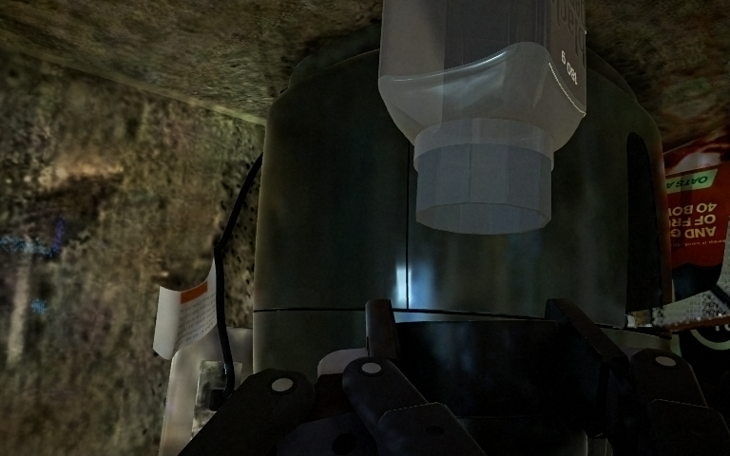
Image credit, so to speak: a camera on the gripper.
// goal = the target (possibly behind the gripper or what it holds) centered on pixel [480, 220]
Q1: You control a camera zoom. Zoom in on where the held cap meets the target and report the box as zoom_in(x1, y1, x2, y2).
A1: zoom_in(290, 86, 660, 456)
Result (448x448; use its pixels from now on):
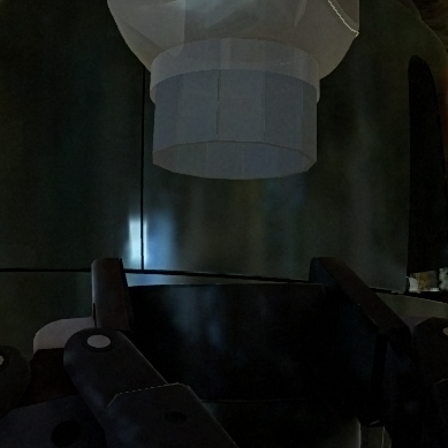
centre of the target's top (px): (231, 162)
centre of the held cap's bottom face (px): (222, 285)
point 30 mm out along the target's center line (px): (227, 281)
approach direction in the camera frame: [0.07, -0.97, 0.22]
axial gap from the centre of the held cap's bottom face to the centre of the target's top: 32.0 mm
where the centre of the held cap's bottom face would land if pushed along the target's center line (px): (226, 150)
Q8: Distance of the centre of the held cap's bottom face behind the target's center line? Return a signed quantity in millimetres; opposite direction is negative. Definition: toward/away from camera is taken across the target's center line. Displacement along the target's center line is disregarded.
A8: -11.6
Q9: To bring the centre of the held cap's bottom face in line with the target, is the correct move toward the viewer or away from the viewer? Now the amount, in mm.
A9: 11.6 mm away
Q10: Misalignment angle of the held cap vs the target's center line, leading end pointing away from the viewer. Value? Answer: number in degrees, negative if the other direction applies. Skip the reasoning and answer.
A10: -1.4
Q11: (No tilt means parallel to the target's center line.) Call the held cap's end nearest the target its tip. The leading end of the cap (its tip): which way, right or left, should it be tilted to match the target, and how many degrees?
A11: Right, 4.9°
